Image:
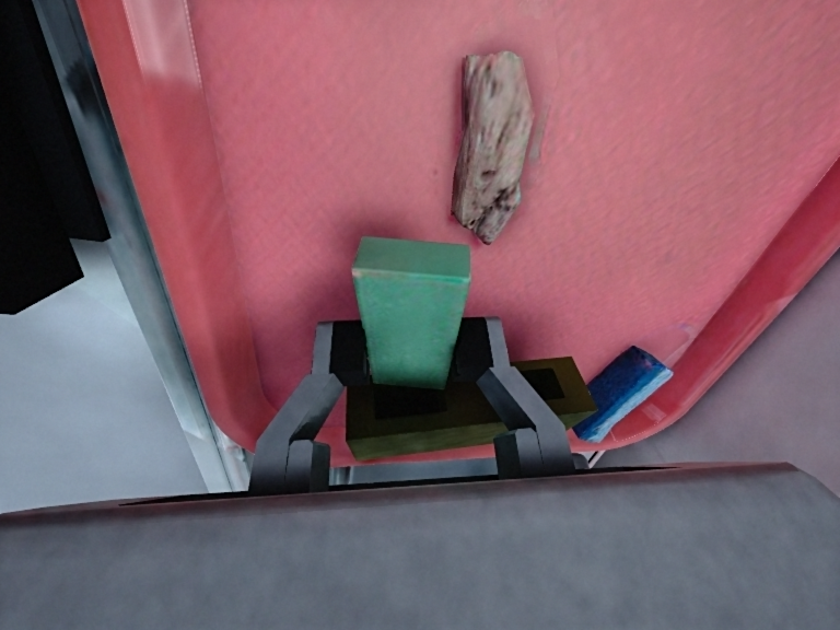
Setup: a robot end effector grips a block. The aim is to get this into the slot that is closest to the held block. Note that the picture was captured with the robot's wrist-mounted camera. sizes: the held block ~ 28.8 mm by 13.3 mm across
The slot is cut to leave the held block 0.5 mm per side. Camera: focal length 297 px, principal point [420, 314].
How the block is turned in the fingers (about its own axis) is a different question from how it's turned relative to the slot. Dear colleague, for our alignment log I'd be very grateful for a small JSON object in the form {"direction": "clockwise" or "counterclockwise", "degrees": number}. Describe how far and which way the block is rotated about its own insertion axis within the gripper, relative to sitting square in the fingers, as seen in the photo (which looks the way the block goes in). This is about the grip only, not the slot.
{"direction": "clockwise", "degrees": 8}

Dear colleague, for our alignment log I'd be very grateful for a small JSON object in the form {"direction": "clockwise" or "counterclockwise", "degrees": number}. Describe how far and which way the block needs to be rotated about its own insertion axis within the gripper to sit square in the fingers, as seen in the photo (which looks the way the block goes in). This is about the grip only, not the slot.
{"direction": "counterclockwise", "degrees": 8}

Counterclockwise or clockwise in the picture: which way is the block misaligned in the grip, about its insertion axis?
clockwise

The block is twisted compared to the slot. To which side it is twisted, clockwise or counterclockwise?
Clockwise

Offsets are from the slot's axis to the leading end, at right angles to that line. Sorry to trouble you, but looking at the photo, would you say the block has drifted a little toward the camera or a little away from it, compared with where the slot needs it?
away

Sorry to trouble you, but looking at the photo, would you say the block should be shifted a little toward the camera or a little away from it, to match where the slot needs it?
toward
